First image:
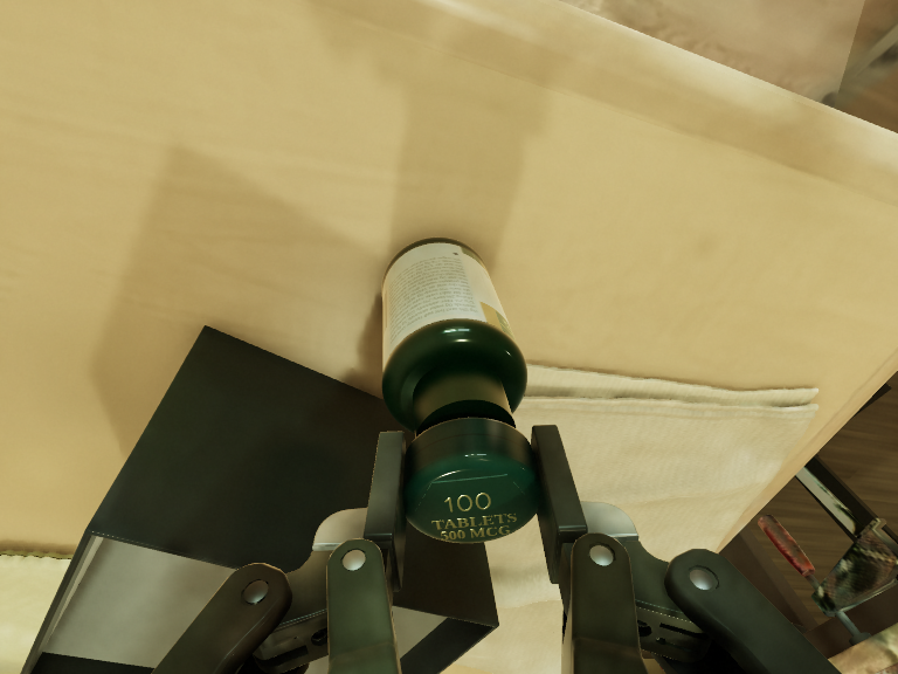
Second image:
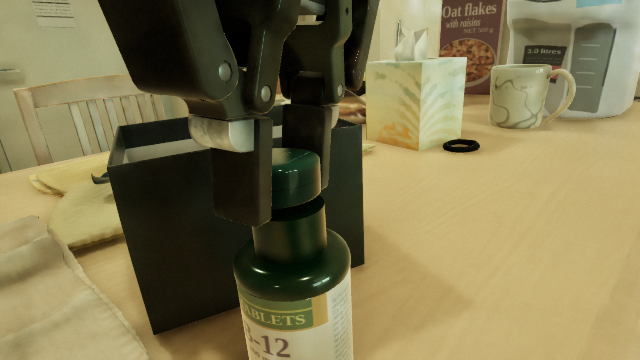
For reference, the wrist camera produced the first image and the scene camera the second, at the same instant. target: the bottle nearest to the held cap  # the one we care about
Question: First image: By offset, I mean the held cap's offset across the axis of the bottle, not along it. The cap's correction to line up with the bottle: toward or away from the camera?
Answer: Toward
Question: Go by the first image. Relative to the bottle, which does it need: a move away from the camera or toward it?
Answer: toward
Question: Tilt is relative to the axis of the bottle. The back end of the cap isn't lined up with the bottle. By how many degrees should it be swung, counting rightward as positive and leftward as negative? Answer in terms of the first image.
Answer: +4°
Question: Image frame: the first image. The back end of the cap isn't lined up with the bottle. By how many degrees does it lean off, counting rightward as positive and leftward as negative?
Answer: -4°
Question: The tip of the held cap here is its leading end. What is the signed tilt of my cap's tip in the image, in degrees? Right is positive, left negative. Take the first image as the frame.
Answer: 4°
